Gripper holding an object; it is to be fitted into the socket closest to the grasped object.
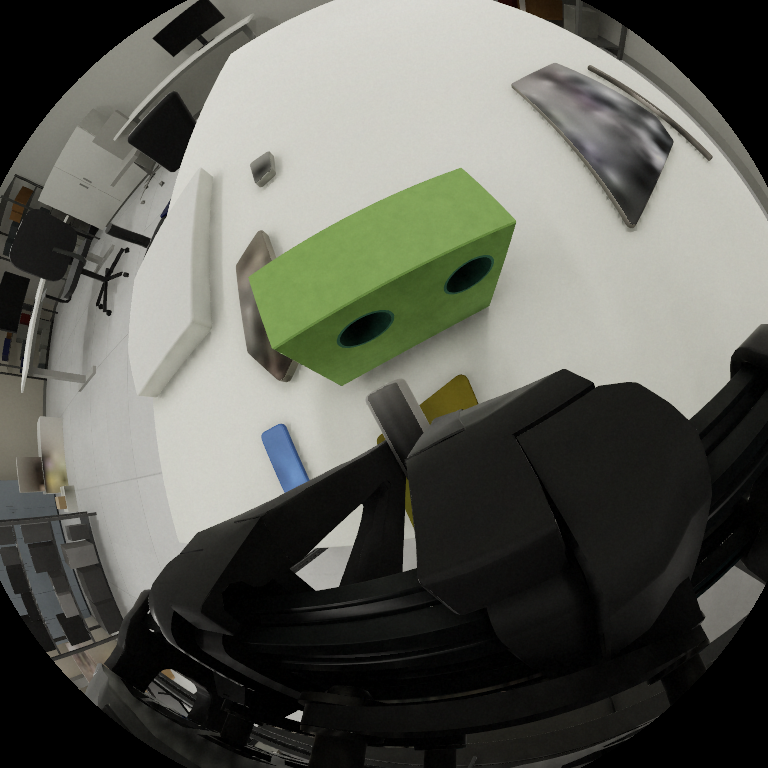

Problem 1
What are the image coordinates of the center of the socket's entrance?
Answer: (366, 330)
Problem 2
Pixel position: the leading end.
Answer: (383, 386)
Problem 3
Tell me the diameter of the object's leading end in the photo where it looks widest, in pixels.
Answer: 45
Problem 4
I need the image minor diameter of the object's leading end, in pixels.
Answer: 4
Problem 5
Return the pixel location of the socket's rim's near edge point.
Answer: (360, 318)
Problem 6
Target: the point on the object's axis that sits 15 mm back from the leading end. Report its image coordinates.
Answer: (403, 424)
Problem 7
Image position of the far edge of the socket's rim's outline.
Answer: (370, 339)
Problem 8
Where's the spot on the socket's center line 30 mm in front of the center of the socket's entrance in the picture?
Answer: (403, 400)
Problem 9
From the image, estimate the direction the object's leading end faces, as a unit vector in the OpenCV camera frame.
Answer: [-0.47, -0.88, 0.09]
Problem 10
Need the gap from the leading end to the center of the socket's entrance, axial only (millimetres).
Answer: 22
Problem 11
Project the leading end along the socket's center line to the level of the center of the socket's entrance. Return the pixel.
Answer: (356, 335)
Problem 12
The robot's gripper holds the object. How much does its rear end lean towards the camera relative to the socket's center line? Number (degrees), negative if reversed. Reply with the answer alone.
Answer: -9
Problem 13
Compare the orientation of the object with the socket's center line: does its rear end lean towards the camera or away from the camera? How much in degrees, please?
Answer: 9 degrees away
